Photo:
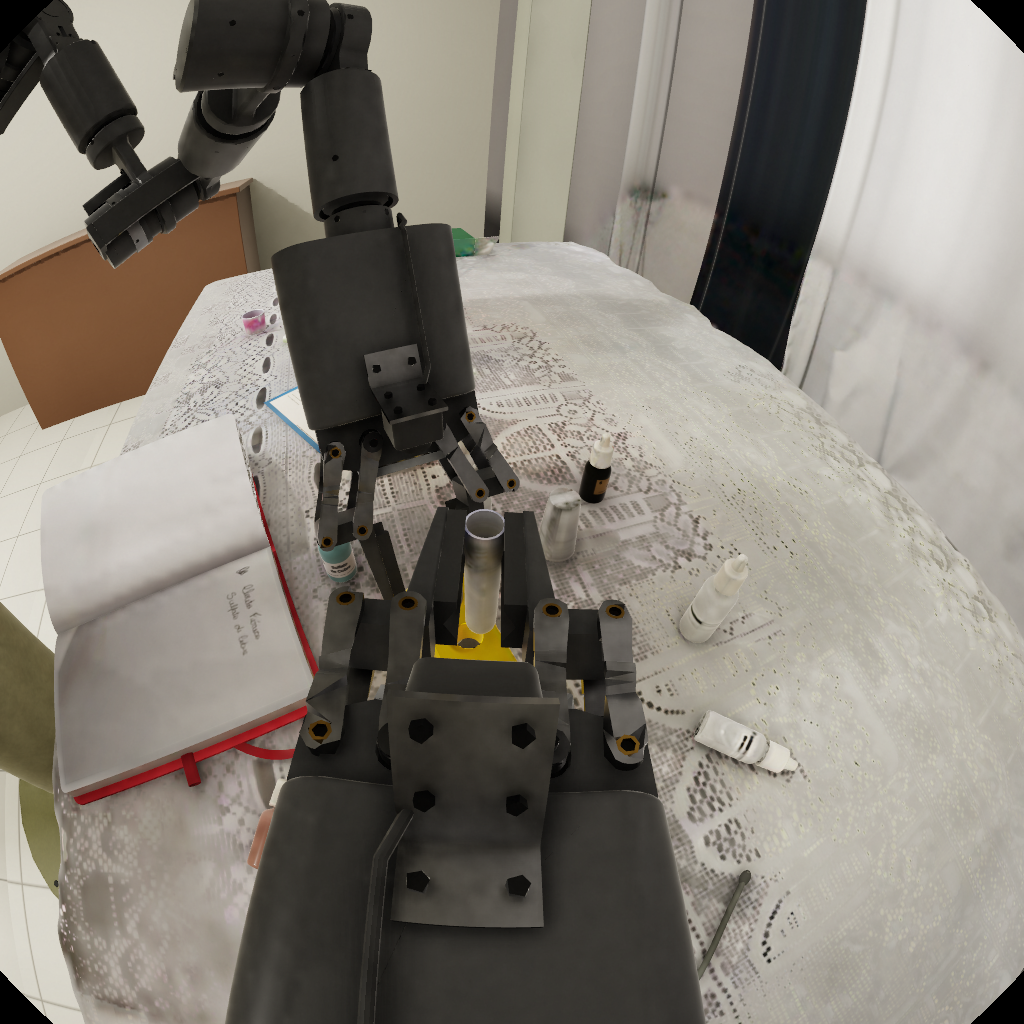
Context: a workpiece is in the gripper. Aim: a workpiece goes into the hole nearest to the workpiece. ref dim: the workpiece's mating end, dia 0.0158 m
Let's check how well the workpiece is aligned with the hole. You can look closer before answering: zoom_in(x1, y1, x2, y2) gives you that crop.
zoom_in(400, 540, 550, 690)
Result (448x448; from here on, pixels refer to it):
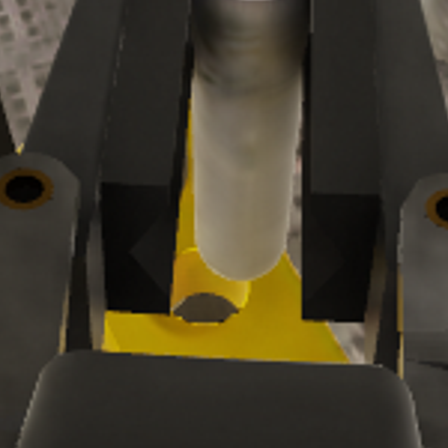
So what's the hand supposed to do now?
Shift the workpiece 6 mm to the left and 4 mm away from the viewer. Then slide it straight in.
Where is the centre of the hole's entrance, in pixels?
(204, 285)
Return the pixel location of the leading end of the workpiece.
(240, 253)
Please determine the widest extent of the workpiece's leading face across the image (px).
76
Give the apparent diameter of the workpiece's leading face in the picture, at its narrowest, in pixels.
64
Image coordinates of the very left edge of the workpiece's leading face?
(202, 252)
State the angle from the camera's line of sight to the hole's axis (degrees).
29
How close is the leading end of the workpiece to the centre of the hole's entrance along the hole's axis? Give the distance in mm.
18 mm
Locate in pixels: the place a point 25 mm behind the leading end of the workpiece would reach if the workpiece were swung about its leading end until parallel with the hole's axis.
(243, 174)
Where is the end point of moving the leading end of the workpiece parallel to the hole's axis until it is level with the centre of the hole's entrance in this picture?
(238, 302)
